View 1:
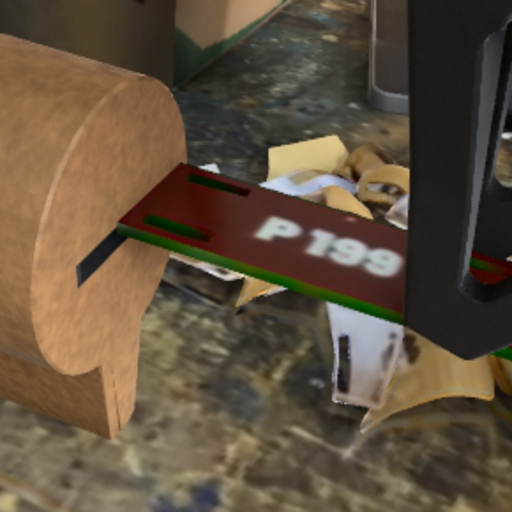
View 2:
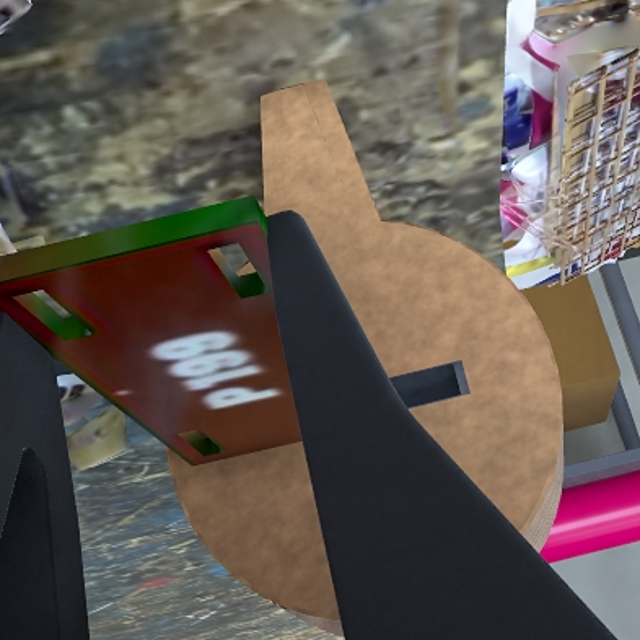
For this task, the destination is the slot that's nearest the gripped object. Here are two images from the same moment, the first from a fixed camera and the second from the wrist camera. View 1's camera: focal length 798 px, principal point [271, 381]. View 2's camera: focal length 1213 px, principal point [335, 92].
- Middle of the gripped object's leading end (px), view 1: [150, 195]
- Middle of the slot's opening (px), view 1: [121, 233]
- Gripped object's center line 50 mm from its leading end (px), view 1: [376, 266]
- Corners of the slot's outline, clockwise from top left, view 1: [80, 263], [156, 188], [156, 208], [81, 284]
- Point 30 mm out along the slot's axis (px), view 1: [258, 279]
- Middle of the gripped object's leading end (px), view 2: [282, 437]
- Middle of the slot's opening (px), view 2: [358, 403]
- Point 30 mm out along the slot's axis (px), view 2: [323, 342]
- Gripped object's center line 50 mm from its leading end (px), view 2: [194, 337]
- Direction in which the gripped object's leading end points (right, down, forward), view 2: [0.17, 0.47, 0.86]
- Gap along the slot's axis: 0 mm
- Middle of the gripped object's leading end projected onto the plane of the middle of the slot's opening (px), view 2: [282, 437]
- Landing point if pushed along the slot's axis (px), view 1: [150, 195]
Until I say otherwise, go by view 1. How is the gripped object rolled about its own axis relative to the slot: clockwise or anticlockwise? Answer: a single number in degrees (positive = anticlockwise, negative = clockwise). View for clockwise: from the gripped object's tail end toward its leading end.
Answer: -1
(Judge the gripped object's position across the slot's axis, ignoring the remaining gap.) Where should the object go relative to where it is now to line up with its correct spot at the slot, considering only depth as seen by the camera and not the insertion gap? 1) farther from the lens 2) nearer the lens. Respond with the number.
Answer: 2
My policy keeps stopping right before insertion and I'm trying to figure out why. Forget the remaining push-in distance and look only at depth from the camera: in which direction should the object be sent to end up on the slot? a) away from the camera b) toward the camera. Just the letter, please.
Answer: b
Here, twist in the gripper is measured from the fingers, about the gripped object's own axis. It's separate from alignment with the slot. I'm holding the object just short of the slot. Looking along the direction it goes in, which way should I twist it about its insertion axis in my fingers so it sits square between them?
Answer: Counterclockwise
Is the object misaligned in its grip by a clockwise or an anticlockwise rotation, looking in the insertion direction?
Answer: Clockwise
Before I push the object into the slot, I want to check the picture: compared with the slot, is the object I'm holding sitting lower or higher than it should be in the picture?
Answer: higher
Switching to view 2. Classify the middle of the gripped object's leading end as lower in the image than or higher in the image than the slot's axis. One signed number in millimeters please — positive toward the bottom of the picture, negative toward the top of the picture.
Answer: 5
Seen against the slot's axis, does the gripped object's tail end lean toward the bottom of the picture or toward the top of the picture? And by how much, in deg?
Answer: Down, 1°
